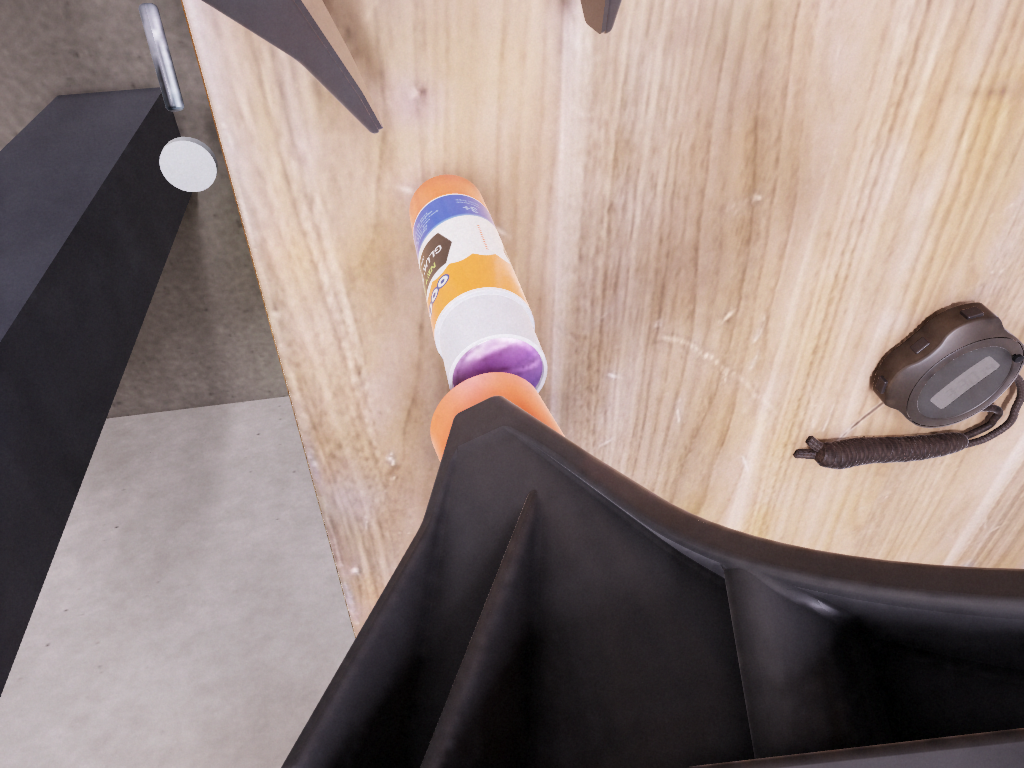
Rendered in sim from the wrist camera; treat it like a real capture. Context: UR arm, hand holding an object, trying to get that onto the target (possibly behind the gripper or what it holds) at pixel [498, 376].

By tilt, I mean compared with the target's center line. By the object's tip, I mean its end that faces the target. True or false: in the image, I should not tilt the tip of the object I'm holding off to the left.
True
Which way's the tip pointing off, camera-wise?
Away from the camera.
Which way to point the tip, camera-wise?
Toward the camera.
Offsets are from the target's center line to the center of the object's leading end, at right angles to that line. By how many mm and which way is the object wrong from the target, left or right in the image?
6 mm left
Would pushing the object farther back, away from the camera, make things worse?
Yes
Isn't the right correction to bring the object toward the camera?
Yes
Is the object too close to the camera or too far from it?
Too far
